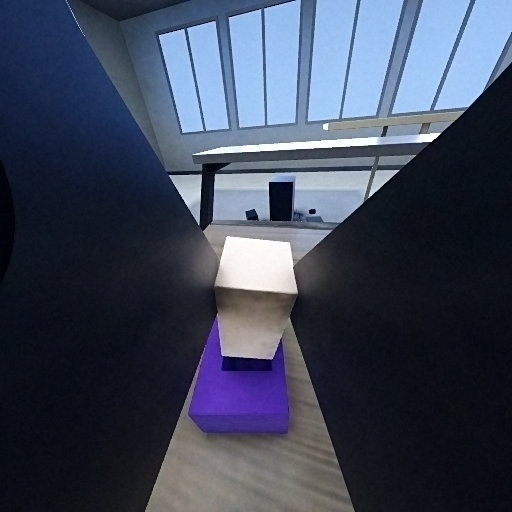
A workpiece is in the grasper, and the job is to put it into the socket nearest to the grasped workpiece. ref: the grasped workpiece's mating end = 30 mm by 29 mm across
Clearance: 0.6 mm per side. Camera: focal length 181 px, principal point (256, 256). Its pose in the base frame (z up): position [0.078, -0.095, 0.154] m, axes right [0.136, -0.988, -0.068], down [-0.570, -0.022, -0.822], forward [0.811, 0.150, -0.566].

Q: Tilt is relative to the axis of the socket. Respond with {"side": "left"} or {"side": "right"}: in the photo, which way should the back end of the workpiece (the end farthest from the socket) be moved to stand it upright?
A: {"side": "left"}

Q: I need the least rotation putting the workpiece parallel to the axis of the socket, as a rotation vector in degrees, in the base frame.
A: [-10, 6, 0]

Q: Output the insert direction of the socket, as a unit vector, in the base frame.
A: [0.00, 0.00, -1.00]

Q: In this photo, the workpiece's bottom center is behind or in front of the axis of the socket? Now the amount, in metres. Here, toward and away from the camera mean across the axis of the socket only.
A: in front, 0.0005 m

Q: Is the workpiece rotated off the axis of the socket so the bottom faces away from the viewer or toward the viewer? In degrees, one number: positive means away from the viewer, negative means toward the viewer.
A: 9

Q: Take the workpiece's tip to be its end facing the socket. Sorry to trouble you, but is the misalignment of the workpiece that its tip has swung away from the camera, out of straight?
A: Yes

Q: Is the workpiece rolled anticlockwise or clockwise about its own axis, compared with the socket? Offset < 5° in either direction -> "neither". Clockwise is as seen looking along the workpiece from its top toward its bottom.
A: neither

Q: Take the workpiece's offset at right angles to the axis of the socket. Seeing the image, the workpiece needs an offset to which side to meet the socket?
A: The left

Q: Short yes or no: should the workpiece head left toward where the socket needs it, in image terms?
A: Yes
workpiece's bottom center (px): (249, 333)
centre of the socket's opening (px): (247, 346)
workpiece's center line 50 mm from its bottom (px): (257, 281)
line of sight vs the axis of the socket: 30°
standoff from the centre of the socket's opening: 0.0151 m
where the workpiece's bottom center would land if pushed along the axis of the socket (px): (251, 346)
